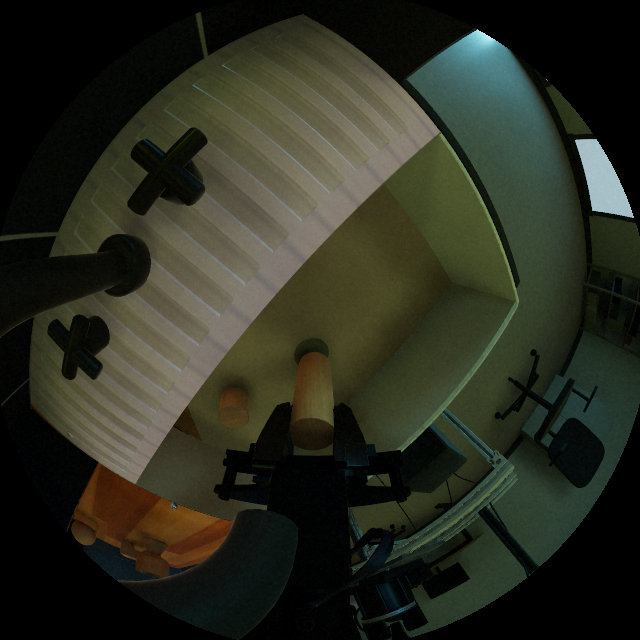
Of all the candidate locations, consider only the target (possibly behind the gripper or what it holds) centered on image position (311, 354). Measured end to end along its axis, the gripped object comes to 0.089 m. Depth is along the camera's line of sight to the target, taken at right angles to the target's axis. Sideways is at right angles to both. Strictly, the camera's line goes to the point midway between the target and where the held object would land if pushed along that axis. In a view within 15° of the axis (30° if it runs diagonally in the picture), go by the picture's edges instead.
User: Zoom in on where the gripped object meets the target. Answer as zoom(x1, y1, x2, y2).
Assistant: zoom(260, 310, 400, 450)
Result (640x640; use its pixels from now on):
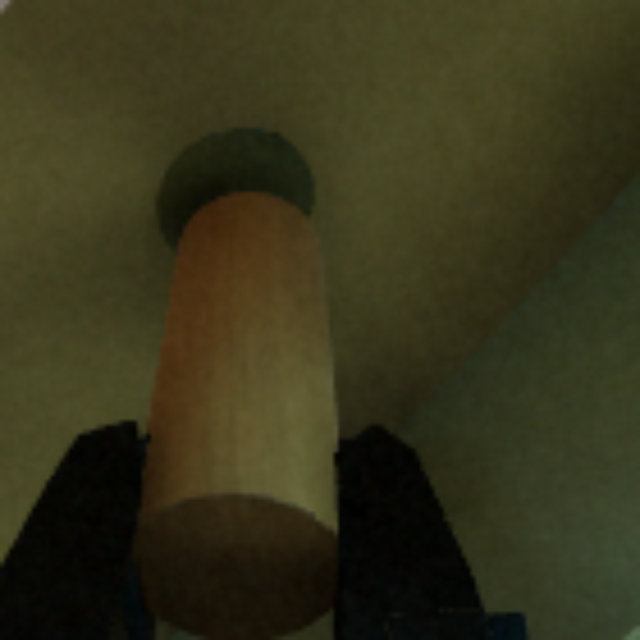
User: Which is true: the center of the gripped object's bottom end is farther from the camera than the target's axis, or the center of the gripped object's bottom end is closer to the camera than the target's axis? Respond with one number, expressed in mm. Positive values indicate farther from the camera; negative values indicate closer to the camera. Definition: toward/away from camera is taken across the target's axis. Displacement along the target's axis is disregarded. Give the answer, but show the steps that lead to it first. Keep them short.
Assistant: Leading end at [249, 255], target at [237, 203]
Gap along the axis ≈ 10.8 mm
Pushed straight on, it lands at [237, 231]
Its miss has a component of 24.4 px farther from the camera
Scale that way ≈ 4.09 px/mm
Offset = 24.4 / 4.09 = 6.0 mm
Final answer: 6.0
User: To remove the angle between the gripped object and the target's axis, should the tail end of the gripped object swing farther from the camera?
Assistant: Yes
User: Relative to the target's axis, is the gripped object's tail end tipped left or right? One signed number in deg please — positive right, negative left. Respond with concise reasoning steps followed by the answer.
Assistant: Leading end at [249, 255]
50 mm back along its center line: [243, 402]
If it were straight, that would be at [324, 402]
The difference has a component of 70.9 px left
At about 6.19 px/mm, that's 70.9 / 6.19 = 11.5 mm
Its tail end leans asin(11.5 / 50) = 13° that way, so its leading end points right
Final answer: -13
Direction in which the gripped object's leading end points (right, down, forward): [0.00, -0.29, 0.96]
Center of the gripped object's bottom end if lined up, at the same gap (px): [249, 227]
